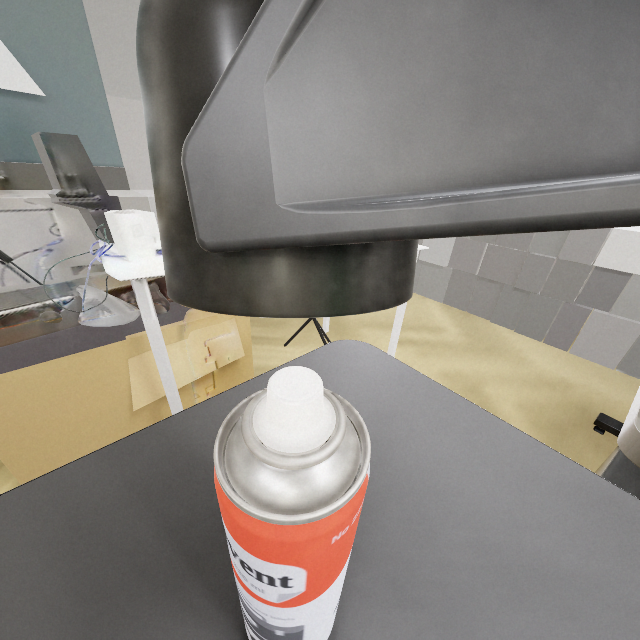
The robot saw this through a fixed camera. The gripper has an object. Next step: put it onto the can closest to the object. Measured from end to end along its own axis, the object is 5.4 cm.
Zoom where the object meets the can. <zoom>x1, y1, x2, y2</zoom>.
<zoom>90, 160, 440, 510</zoom>
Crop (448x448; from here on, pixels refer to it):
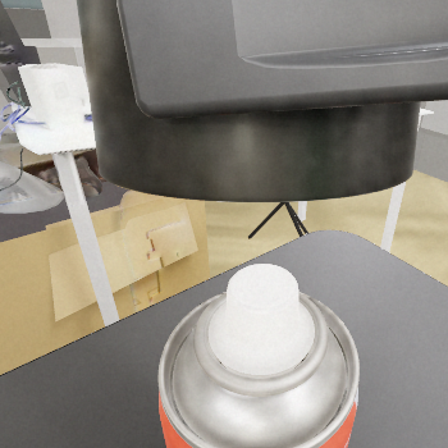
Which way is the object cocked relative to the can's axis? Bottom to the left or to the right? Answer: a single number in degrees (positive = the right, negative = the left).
+1
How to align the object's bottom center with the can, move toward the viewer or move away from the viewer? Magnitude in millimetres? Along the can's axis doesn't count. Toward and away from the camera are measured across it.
1.3 mm away
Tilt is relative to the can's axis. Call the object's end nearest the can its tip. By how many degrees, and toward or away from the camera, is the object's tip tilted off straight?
12 degrees, toward the camera.
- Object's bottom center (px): (262, 162)
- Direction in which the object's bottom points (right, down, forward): [-0.02, 0.96, 0.29]
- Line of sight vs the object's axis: 80°
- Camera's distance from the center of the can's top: 8.2 cm
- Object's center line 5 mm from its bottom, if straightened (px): (262, 135)
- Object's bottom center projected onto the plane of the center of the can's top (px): (260, 288)
